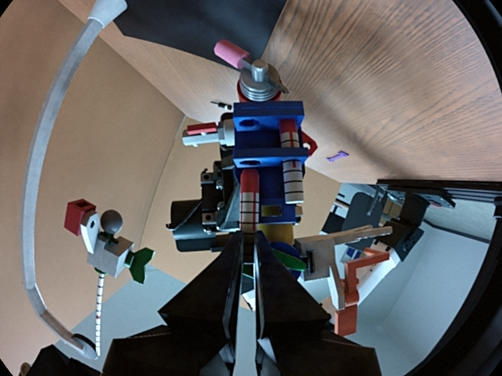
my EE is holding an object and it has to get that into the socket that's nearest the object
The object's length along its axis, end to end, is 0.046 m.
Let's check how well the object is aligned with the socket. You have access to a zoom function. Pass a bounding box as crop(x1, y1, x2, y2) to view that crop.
crop(210, 130, 320, 240)
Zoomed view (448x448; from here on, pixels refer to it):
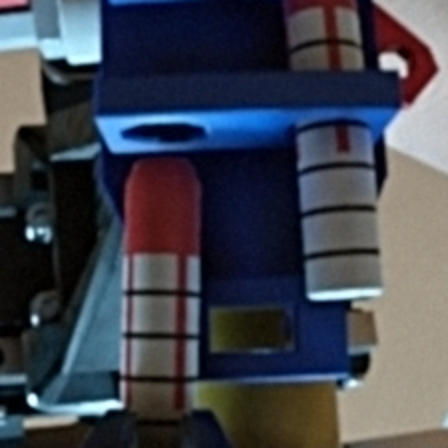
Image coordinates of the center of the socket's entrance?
[164, 132]
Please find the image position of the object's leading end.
[163, 161]
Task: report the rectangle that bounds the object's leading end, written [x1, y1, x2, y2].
[132, 154, 195, 168]
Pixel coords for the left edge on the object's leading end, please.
[132, 160]
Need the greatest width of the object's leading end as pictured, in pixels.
63 px
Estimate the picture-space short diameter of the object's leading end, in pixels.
14 px
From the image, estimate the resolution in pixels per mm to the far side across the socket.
2.0
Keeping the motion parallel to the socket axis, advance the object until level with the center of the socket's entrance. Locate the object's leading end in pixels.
[162, 138]
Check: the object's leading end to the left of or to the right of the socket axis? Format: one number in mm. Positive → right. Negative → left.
-0.3
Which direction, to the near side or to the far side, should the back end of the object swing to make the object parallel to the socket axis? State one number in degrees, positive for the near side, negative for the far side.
-1
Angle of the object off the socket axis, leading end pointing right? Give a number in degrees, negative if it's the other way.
+4
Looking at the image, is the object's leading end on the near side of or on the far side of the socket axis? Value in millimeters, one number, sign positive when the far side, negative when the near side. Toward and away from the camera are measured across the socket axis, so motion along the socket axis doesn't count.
+3.0
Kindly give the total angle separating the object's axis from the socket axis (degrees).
4 deg
